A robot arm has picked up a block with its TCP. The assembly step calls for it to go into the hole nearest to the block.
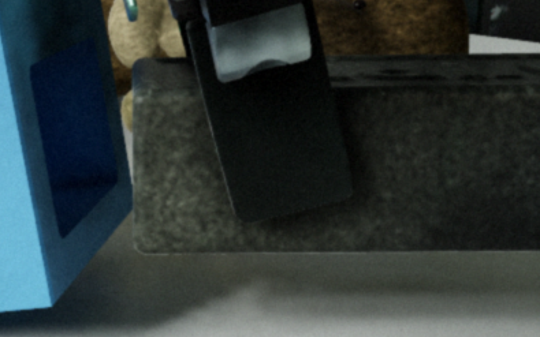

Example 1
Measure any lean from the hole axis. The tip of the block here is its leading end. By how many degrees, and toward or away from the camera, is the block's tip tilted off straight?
13 degrees, toward the camera.
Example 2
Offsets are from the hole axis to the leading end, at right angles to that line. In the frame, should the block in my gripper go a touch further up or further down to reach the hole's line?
up
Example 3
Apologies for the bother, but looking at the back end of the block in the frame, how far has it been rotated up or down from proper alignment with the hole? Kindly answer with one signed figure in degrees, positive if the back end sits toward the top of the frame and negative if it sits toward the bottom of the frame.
-7°
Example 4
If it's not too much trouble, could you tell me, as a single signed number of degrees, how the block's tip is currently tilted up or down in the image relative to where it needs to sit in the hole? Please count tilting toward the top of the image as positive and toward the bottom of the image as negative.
+7°
